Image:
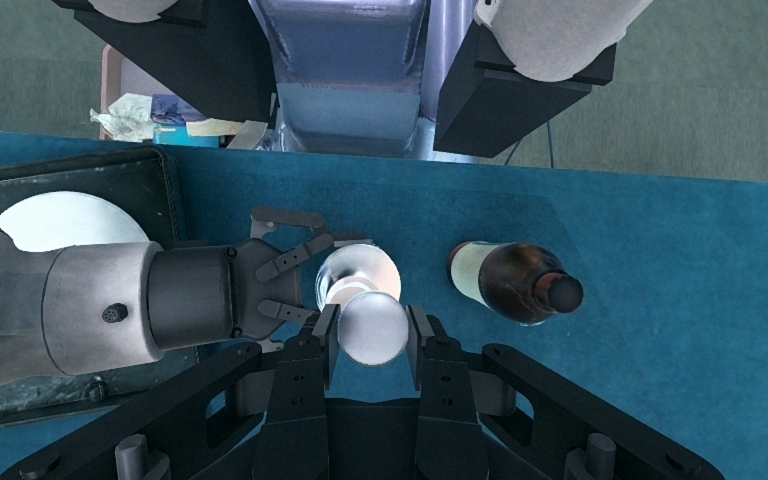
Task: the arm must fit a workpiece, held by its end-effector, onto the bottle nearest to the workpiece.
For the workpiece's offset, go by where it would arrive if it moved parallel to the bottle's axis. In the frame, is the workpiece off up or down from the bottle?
down
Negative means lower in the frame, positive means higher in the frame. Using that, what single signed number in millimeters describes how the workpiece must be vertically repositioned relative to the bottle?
+4.6 mm
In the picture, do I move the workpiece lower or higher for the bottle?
Move it higher in the picture.
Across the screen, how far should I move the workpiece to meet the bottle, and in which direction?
10.4 mm to the left
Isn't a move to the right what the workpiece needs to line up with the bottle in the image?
No
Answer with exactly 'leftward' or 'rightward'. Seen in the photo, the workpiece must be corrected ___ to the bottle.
leftward
